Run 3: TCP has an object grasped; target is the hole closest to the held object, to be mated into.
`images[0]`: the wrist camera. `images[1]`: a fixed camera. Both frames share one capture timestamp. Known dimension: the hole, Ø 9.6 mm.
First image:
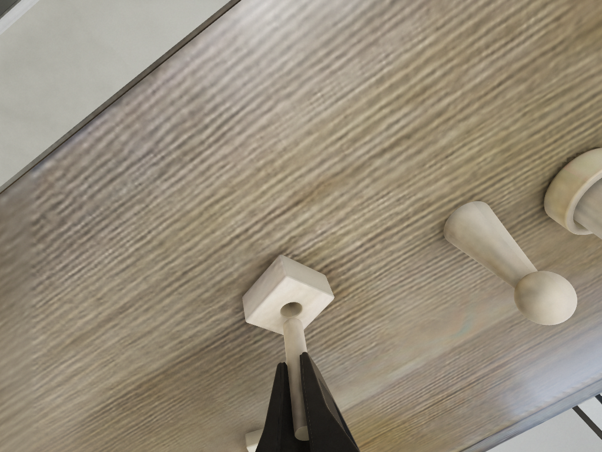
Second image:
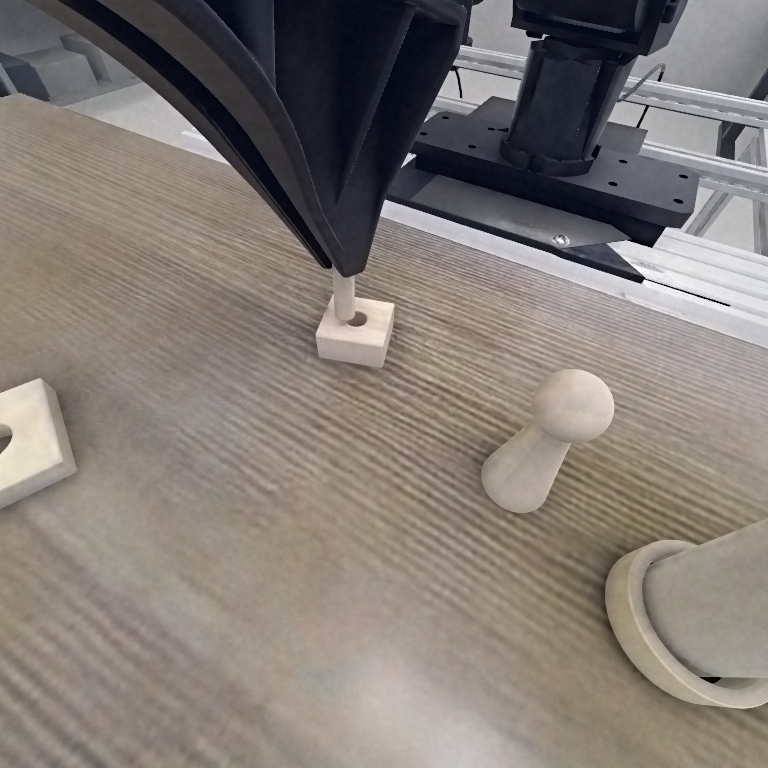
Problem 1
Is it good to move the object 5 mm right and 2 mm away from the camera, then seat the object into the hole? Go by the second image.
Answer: Not yet. Tilt the object's back end 7° towards the camera, pivoting on its leading end. Then make that move, and slide it straight in.
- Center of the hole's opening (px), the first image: [291, 310]
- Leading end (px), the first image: [292, 324]
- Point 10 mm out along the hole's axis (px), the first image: [296, 328]
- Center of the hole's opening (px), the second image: [356, 318]
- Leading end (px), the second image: [344, 315]
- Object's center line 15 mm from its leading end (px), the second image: [343, 285]
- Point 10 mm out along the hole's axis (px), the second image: [355, 301]
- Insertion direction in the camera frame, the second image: [-0.03, 0.60, 0.80]
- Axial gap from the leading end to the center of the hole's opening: 3 mm
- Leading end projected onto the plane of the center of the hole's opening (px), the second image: [345, 321]
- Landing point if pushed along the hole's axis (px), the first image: [290, 318]
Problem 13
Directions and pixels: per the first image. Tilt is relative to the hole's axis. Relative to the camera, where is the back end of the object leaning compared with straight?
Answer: Toward the camera
